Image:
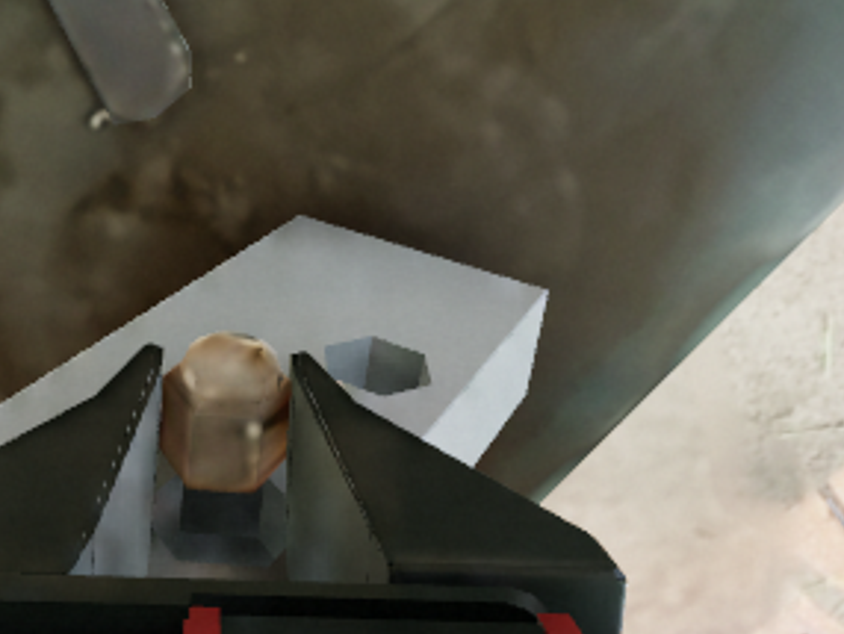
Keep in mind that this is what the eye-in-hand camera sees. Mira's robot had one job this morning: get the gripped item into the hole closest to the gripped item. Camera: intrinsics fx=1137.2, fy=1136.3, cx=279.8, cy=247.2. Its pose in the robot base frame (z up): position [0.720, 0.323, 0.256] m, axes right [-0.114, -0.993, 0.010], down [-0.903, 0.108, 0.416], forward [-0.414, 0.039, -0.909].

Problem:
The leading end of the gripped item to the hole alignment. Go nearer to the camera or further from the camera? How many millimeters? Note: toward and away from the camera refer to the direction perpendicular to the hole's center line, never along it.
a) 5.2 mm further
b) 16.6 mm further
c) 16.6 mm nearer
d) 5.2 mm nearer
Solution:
d
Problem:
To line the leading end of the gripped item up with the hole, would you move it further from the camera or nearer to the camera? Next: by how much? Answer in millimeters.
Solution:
nearer, 5.2 mm
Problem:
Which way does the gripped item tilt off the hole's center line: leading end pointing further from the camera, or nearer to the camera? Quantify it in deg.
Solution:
further, 5.1°
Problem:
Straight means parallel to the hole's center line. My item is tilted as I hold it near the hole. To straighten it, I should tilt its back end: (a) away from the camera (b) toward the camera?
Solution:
a
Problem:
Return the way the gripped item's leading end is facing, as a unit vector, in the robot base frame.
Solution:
[-0.97, 0.21, -0.09]
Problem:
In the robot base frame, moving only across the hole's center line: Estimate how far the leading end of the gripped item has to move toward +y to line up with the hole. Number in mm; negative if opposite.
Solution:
-0.9
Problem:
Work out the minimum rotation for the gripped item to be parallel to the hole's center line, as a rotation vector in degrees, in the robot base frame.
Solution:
[1, 5, 0]
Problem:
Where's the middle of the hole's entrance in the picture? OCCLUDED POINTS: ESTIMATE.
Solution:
(223, 514)
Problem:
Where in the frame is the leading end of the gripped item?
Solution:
(222, 458)
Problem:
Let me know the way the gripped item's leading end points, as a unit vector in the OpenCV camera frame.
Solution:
[-0.10, 0.86, 0.49]
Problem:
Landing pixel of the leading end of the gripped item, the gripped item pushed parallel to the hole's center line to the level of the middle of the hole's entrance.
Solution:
(218, 493)
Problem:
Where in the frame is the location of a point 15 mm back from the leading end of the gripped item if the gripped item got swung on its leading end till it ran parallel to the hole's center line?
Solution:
(229, 372)
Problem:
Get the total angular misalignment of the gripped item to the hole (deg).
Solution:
5.1°
